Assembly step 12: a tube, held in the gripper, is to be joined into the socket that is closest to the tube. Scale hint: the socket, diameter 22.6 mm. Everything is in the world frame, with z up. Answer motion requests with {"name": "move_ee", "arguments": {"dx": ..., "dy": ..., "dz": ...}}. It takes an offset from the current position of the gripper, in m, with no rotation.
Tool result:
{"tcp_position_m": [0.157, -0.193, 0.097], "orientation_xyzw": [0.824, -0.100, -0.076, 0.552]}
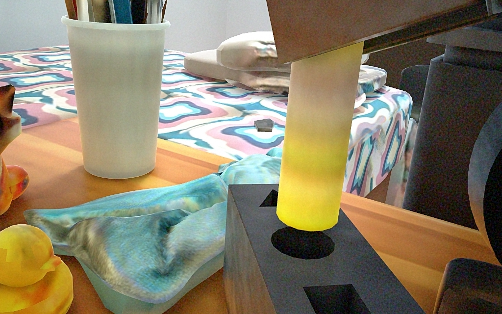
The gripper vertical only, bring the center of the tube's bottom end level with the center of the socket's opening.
{"name": "move_ee", "arguments": {"dx": 0.000, "dy": 0.000, "dz": -0.008}}
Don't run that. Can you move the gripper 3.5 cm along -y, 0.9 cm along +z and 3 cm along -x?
{"name": "move_ee", "arguments": {"dx": -0.030, "dy": -0.035, "dz": 0.009}}
